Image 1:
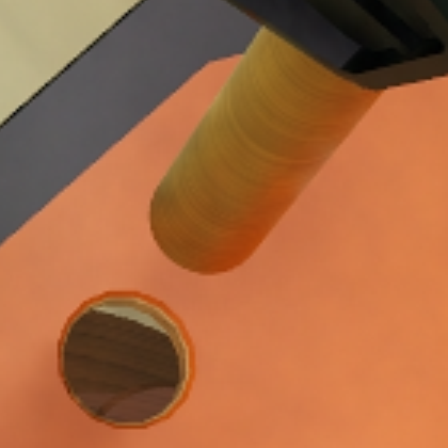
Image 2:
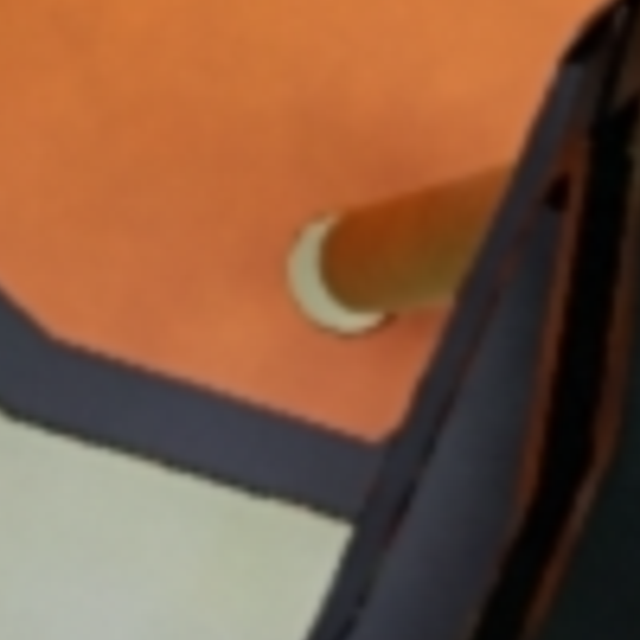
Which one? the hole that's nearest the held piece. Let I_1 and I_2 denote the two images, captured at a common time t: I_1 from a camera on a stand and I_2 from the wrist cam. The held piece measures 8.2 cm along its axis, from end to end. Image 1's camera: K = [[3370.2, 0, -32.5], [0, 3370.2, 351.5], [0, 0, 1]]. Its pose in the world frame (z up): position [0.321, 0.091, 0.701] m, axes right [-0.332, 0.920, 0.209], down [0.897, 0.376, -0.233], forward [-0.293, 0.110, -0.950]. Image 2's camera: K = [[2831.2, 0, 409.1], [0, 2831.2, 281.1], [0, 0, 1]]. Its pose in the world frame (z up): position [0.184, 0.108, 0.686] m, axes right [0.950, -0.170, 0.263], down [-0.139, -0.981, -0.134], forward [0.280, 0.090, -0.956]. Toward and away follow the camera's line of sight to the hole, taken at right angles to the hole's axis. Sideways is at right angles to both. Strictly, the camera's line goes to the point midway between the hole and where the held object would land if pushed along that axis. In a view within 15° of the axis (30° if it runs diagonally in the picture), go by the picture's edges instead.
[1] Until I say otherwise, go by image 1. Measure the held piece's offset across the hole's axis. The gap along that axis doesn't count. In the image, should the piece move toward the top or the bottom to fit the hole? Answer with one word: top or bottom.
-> bottom
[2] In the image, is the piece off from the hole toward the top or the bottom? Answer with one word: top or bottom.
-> top
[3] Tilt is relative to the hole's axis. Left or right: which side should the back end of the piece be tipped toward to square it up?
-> Right
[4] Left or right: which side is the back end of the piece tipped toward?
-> Left
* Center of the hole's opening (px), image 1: (126,359)
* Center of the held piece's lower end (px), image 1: (202,223)
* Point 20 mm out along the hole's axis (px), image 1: (200,292)
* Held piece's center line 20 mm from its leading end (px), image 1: (263,139)
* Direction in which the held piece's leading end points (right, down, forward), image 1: [-0.13, 0.23, 0.96]
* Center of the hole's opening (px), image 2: (348,272)
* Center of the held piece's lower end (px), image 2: (363,263)
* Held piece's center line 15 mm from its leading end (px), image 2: (426,247)
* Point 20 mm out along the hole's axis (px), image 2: (413,235)
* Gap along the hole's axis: 21 mm
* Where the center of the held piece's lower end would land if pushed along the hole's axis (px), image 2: (299,299)
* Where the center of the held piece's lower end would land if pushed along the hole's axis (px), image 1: (125,298)
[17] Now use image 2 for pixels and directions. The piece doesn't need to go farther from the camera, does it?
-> Yes, it does.
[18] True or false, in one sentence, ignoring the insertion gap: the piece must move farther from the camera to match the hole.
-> True, it must move farther from the camera.
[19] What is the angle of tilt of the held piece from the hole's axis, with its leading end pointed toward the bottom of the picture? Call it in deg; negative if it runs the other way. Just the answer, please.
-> -5
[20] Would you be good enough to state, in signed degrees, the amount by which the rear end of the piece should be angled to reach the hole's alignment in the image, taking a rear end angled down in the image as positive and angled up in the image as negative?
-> -5°
